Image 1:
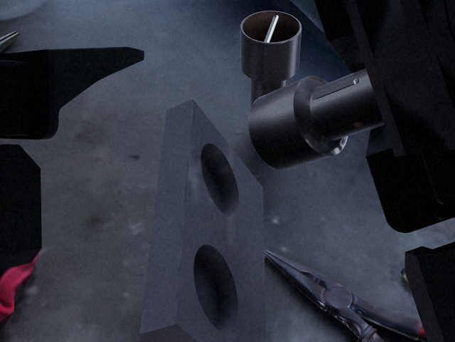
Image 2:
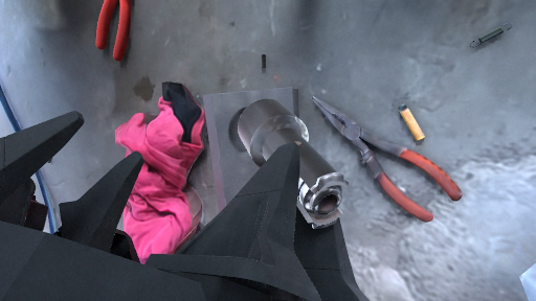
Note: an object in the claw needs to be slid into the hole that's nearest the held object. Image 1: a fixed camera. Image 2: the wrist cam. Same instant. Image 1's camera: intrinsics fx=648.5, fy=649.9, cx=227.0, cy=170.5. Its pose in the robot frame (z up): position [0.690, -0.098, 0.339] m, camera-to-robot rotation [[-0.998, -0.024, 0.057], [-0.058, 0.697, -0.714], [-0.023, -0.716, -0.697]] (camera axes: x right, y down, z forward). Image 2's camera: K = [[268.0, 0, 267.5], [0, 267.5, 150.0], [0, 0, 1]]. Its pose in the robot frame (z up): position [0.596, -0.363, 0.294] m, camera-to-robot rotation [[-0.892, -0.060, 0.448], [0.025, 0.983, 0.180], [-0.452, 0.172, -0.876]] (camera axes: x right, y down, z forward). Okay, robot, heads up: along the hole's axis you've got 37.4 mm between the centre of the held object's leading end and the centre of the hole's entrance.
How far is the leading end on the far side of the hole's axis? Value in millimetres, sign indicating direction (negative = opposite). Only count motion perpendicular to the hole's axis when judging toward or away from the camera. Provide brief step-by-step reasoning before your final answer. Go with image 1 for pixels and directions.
Image 1: leading end at (275, 132), hole at (220, 179)
Image 2: leading end at (264, 124), hole at (249, 130)
Let g be the gap along the axis, d the offset away from image 1's camera, and s the offset downward in image 1
s ≈ -13.1 mm
In image 1 it looks 34.1 mm out along the axis: 0.92 g + 0.39 d + 0.01 s = 34.1
In image 2 it looks -5.5 mm across the axis (down is positive): -0.89 d + 0.46 s = -5.5
Solving: g = 37.5 mm, d = -0.6 mm
Final answer: -0.6
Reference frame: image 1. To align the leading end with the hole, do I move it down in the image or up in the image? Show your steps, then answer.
Leading end at (275, 132), hole at (220, 179)
Gap along the axis ≈ 37.4 mm
Pushed straight in, it lands at (211, 156)
Its miss has a component of 24.9 px up in the image
Scale that way ≈ 1.91 px/mm
Offset = 24.9 / 1.91 = 13.0 mm
Final answer: down
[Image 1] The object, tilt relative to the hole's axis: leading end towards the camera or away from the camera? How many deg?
away, 24 degrees
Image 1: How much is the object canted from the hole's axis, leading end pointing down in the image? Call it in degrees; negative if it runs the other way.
-1
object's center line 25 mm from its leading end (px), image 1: (313, 118)
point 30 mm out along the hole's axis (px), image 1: (271, 161)
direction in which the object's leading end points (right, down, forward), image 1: [-0.66, 0.22, 0.72]
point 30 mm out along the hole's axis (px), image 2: (270, 133)
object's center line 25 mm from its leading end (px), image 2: (276, 140)
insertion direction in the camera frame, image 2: [-0.58, -0.13, 0.81]
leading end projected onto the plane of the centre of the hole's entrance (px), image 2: (238, 122)
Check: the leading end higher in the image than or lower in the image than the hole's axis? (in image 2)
higher
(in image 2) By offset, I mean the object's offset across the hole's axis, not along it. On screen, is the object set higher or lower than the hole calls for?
higher
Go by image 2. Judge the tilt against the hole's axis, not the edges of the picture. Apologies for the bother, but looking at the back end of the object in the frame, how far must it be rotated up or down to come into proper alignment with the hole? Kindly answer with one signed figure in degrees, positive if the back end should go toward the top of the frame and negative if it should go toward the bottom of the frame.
+21°
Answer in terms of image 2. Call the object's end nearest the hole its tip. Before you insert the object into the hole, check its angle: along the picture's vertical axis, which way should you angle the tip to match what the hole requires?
Down
